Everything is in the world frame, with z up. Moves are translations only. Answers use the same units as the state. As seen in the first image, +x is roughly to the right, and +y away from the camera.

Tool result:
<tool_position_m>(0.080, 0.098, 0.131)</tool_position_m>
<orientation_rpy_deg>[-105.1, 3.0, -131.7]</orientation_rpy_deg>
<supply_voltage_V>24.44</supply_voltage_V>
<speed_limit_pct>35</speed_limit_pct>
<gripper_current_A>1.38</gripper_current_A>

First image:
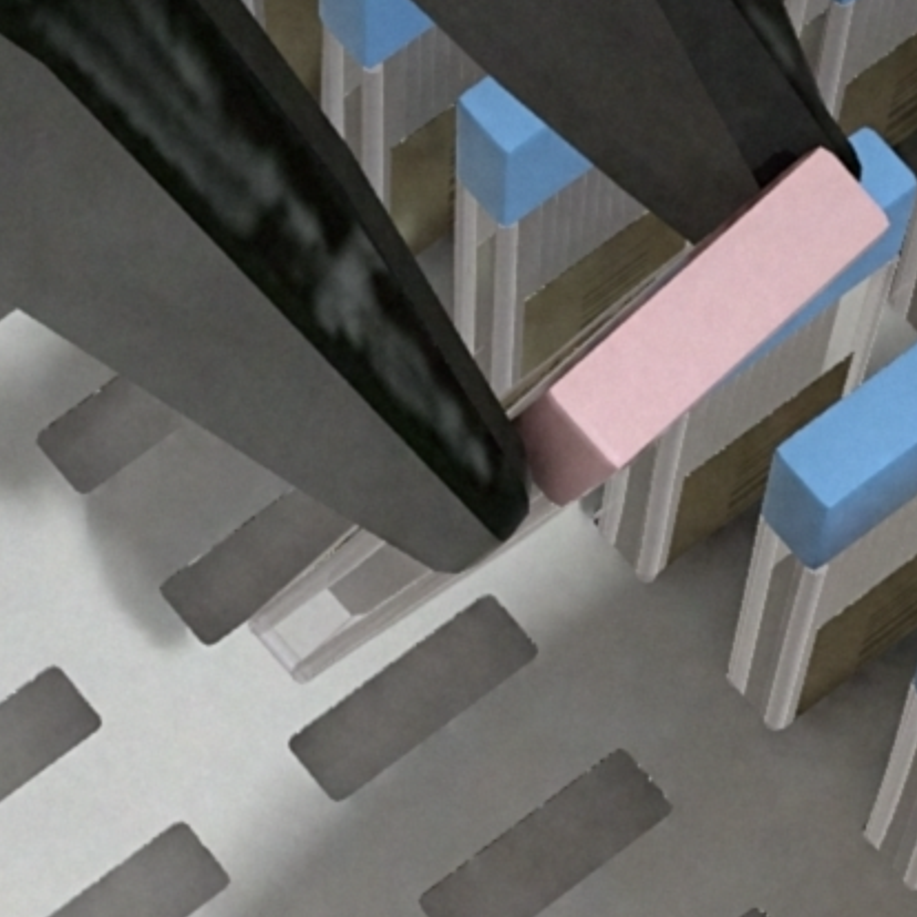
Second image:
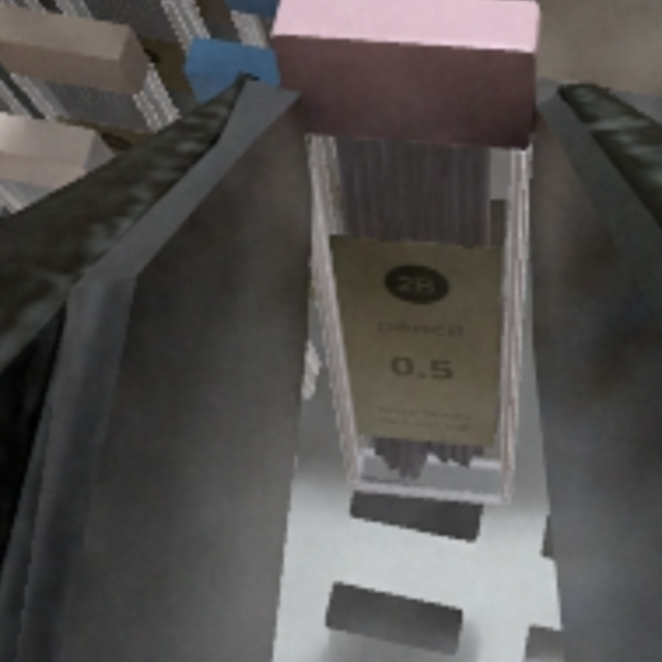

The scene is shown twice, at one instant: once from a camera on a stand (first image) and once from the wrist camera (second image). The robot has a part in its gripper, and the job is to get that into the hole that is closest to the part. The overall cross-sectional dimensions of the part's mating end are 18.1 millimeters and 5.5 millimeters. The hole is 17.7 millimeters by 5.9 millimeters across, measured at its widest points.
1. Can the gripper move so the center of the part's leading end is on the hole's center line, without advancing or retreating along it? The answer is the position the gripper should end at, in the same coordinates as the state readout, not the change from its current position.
(0.082, 0.100, 0.131)
